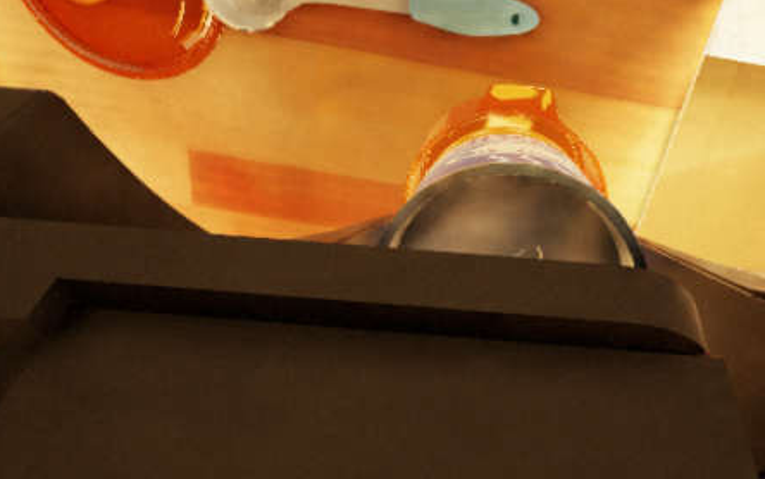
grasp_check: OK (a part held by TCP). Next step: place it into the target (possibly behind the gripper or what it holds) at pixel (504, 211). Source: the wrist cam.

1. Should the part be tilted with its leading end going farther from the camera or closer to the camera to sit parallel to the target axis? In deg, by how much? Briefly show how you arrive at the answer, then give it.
If it were straight, the part would be seen about 28° from end-on
It's seen about 16° from end-on
Its tail end leans 28 - 16 = 12° closer to the camera, so its leading end points farther from the camera
=> 12 degrees closer
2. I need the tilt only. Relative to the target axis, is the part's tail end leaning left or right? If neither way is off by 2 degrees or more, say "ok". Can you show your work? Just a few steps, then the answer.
Leading end at (503, 209)
30 mm back along its center line: (504, 234)
If it were straight, that would be at (506, 250)
The difference has a component of 1.0 px left
At about 2.98 px/mm, that's 1.0 / 2.98 = 0.3 mm
Its tail end leans asin(0.3 / 30) = 1° that way, so its leading end points right
=> ok
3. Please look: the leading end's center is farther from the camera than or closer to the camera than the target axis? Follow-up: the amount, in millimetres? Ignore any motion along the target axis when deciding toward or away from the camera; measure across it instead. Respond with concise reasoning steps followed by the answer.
Leading end at (503, 209), target at (504, 211)
Gap along the axis ≈ 8.9 mm
Pushed straight in, it lands at (502, 199)
Its miss has a component of 11.9 px closer to the camera
Scale that way ≈ 2.17 px/mm
Offset = 11.9 / 2.17 = 5.5 mm
=> 5.5 mm closer
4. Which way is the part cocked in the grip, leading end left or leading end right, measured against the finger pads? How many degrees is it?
1 degree right
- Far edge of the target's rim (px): (511, 290)
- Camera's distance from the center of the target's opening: 20.8 cm
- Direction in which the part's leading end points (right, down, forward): [0.04, -0.27, 0.96]
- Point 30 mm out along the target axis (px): (508, 250)
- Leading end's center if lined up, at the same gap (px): (505, 221)
